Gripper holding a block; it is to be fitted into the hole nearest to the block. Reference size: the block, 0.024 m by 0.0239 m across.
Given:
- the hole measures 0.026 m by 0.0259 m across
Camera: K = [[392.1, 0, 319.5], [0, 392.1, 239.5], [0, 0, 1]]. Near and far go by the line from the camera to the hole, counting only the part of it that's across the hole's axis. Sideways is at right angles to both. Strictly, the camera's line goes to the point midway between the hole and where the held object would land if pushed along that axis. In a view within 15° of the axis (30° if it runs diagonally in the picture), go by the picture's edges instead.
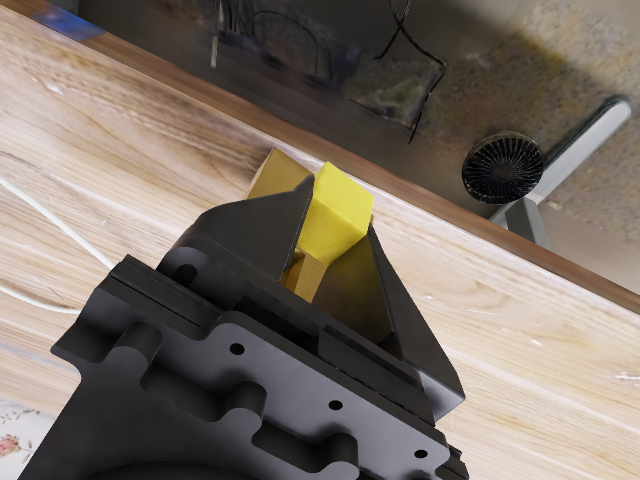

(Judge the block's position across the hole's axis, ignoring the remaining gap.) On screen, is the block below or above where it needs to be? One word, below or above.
below
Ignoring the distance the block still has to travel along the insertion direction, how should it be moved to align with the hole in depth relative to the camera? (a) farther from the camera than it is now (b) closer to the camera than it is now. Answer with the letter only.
a
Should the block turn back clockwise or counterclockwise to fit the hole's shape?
counterclockwise
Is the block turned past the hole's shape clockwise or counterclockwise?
clockwise
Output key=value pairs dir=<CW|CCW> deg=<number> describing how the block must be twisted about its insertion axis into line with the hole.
dir=CCW deg=3.0
